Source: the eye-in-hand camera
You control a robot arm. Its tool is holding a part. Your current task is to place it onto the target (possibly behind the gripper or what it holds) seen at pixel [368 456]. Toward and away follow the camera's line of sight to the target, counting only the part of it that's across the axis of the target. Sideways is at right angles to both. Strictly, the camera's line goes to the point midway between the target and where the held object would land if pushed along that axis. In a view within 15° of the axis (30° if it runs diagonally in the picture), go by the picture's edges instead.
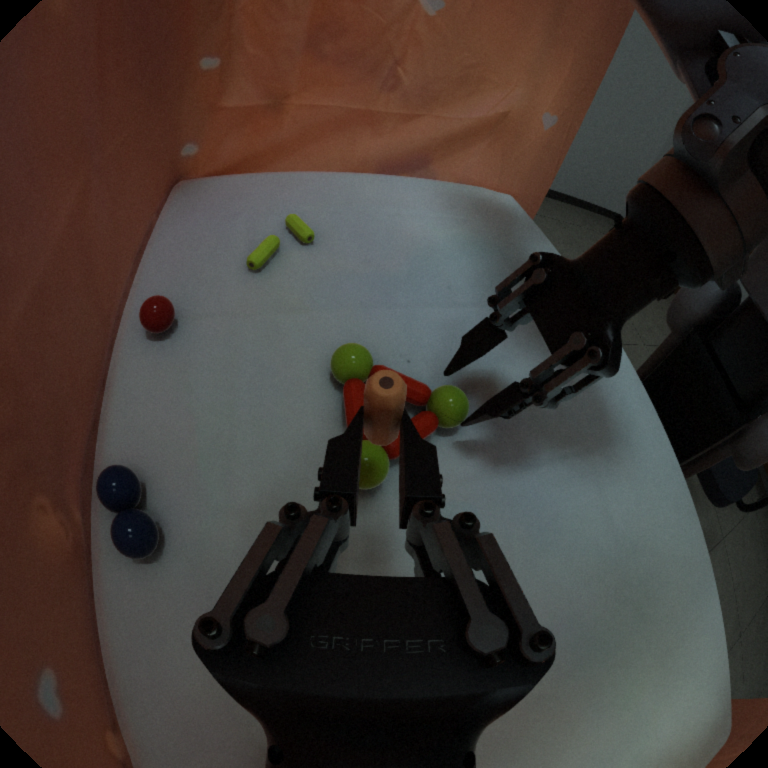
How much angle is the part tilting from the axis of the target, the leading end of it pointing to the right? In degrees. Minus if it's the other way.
+8
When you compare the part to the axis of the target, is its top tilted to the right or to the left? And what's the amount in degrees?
left, 8°
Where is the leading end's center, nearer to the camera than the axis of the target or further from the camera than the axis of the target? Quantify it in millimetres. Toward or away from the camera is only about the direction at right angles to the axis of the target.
nearer, 2.9 mm
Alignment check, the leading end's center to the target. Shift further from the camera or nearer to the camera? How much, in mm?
further, 2.9 mm
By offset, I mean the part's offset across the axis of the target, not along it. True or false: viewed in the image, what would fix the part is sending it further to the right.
False
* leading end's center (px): (379, 452)
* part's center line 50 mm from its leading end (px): (383, 413)
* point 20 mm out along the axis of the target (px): (373, 444)
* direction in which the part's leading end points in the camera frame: [-0.05, 0.53, 0.84]
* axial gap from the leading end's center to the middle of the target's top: 20.2 mm
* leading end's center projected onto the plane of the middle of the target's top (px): (373, 463)
